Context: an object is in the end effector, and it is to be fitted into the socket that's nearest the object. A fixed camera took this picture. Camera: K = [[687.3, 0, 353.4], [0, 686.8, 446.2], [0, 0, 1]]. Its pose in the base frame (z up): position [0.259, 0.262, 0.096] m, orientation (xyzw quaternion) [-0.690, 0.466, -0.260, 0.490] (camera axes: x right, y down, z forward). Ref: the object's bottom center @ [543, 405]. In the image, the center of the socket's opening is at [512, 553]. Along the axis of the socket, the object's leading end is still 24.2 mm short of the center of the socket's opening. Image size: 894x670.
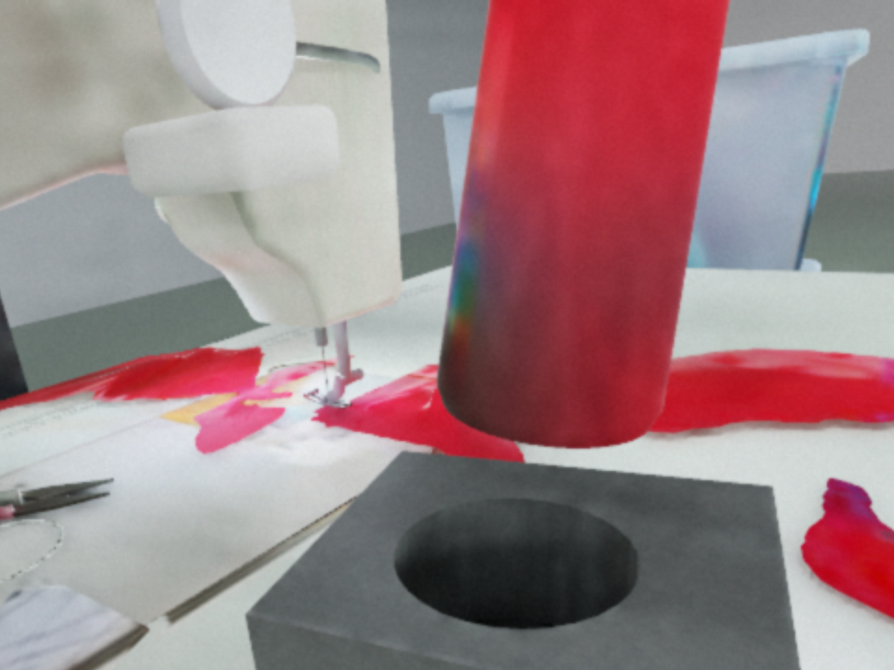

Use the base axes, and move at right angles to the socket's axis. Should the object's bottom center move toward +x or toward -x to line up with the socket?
-x

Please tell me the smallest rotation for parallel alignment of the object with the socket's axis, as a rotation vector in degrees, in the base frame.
[-7, -1, 0]

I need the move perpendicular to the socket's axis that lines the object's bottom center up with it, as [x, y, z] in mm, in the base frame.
[-23.1, 1.5, 0.0]

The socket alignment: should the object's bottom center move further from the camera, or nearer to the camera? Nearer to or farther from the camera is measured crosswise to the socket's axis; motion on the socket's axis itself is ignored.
nearer

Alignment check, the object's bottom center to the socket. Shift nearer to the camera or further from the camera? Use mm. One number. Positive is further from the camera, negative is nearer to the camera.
-22.3

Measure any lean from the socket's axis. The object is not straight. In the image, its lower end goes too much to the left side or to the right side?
left

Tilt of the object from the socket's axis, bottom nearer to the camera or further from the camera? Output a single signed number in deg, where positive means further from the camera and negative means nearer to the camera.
1

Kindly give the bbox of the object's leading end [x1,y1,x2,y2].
[440, 371, 654, 450]

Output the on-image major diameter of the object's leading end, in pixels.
216 px

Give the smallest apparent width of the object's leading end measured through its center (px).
74 px

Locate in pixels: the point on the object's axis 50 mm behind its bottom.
[580, 157]

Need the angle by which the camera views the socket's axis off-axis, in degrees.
58°

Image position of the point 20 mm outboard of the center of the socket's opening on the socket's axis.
[511, 465]

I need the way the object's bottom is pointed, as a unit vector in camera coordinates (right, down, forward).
[-0.02, 0.90, 0.43]

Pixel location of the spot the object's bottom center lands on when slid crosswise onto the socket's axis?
[511, 445]

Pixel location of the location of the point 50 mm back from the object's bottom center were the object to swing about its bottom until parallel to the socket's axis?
[546, 158]

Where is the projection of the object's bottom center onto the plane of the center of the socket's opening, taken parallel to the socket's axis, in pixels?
[542, 503]
